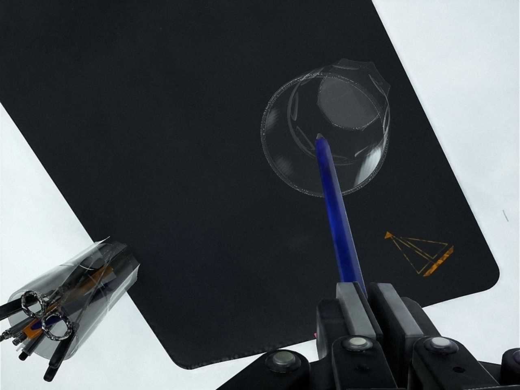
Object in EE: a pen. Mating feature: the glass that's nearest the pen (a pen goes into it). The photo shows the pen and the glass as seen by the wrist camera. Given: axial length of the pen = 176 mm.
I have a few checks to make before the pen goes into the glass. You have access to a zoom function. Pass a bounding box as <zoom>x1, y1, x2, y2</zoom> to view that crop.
<zoom>170, 0, 430, 260</zoom>
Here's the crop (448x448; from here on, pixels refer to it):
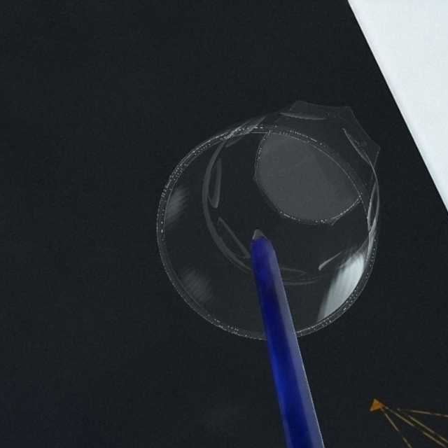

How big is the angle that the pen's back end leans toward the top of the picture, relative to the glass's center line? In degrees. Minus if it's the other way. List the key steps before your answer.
Leading end at (256, 227)
50 mm back along its center line: (271, 293)
If it were straight, that would be at (220, 275)
The difference has a component of 15.9 px toward the bottom of the picture
At about 3.19 px/mm, that's 15.9 / 3.19 = 5.0 mm
Its back end leans asin(5.0 / 50) = 6° that way, so its leading end points toward the top of the picture
So: -6

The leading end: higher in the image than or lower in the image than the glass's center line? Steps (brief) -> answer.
Leading end at (256, 227), glass at (262, 238)
Gap along the axis ≈ 4.2 mm
Pushed straight in, it lands at (259, 224)
Its miss has a component of 13.5 px toward the top of the picture
Scale that way ≈ 2.76 px/mm
Offset = 13.5 / 2.76 = 4.9 mm
So: higher

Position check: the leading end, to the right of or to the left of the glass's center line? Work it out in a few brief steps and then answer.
Leading end at (256, 227), glass at (262, 238)
Gap along the axis ≈ 4.2 mm
Pushed straight in, it lands at (259, 224)
Its miss has a component of 3.7 px to the left
Scale that way ≈ 2.83 px/mm
Offset = 3.7 / 2.83 = 1.3 mm
So: left

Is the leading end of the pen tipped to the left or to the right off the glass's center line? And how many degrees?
left, 17°

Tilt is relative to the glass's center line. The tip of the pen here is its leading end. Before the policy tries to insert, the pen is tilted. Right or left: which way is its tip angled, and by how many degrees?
Left, 17 degrees

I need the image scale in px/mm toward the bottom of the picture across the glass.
2.7

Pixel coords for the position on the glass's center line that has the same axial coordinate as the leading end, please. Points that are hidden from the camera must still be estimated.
(259, 241)
